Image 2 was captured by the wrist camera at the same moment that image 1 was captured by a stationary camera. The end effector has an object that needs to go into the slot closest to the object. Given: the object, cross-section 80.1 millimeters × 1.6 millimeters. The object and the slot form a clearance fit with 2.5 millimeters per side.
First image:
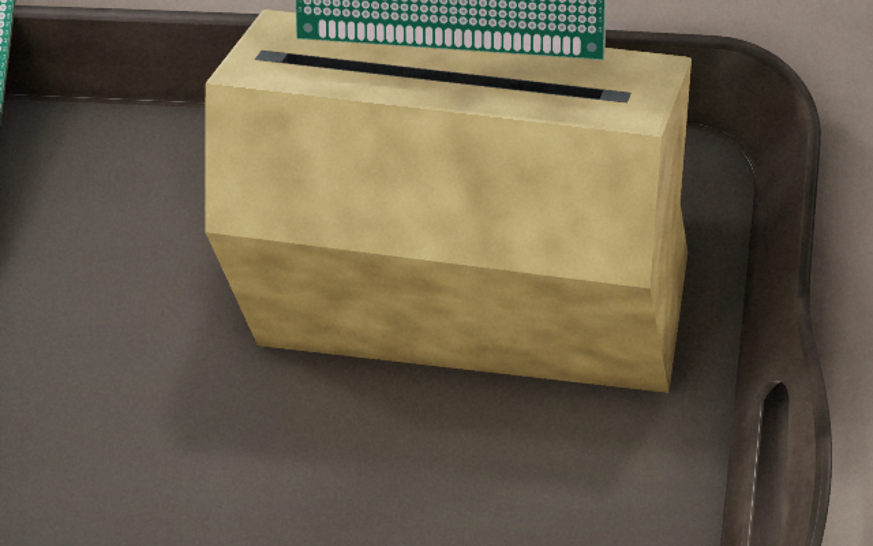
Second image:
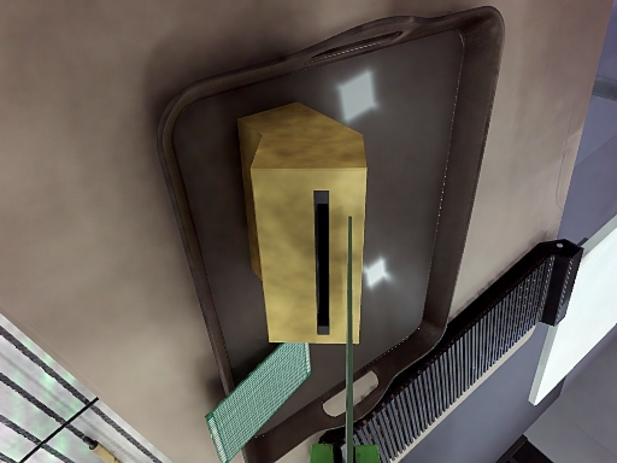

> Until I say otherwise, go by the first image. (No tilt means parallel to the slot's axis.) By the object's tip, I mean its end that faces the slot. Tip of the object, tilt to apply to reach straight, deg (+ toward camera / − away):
-2°
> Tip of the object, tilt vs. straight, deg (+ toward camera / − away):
2°
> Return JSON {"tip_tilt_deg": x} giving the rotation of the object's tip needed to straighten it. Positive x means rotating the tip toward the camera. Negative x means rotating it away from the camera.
{"tip_tilt_deg": -2}
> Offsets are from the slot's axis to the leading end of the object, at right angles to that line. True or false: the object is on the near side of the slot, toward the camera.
True
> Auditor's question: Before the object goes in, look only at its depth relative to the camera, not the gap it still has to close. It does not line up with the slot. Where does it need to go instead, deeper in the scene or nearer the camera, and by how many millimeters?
Deeper in the scene, 14.7 mm
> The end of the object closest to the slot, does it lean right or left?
It leans right.
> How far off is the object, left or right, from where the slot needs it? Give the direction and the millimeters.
1.7 mm right
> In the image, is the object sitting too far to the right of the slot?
Yes
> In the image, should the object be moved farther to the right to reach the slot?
No
